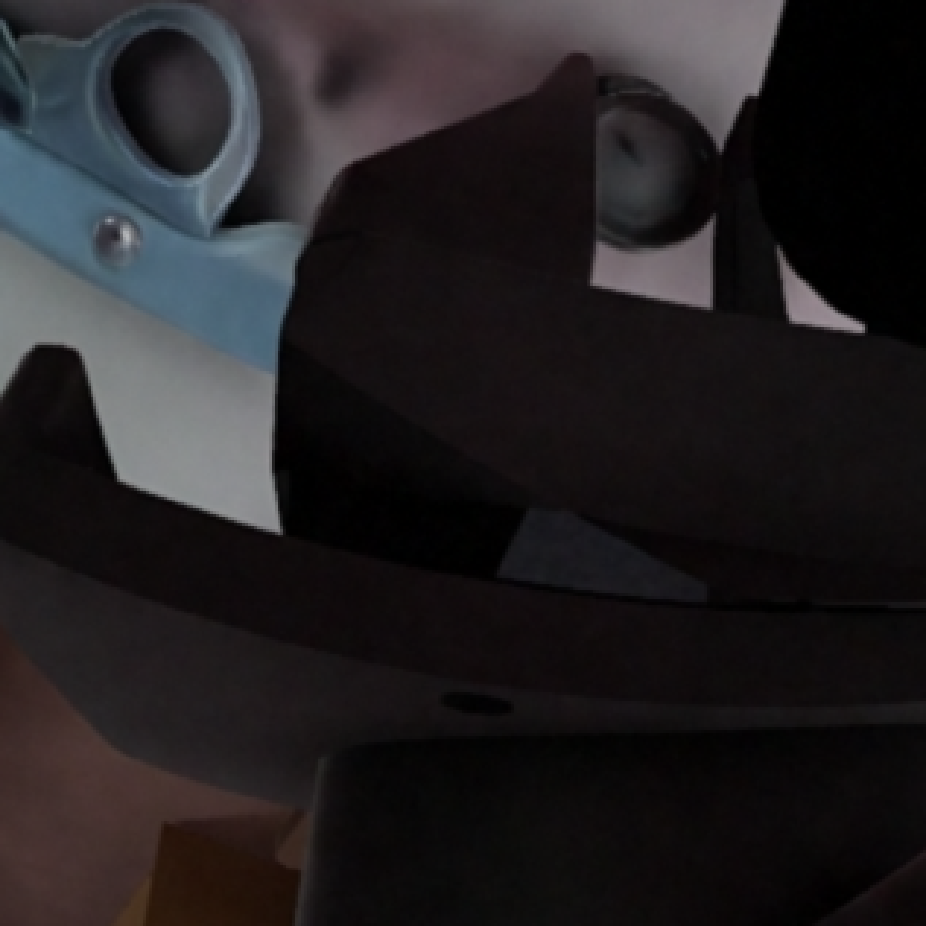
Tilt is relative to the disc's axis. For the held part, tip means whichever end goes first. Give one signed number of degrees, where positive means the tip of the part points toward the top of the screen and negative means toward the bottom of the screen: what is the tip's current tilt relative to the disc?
-28
